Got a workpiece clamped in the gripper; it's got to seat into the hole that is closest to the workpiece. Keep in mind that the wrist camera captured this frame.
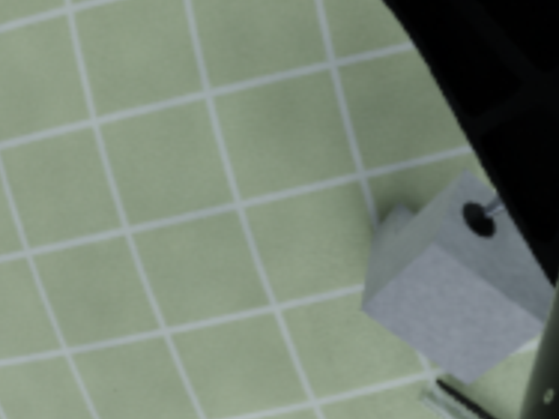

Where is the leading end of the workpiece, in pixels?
(486, 213)
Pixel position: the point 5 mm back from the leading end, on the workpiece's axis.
(499, 204)
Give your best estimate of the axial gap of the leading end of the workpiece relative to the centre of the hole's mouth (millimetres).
3.6
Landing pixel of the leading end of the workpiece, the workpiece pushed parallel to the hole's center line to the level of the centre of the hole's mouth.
(478, 220)
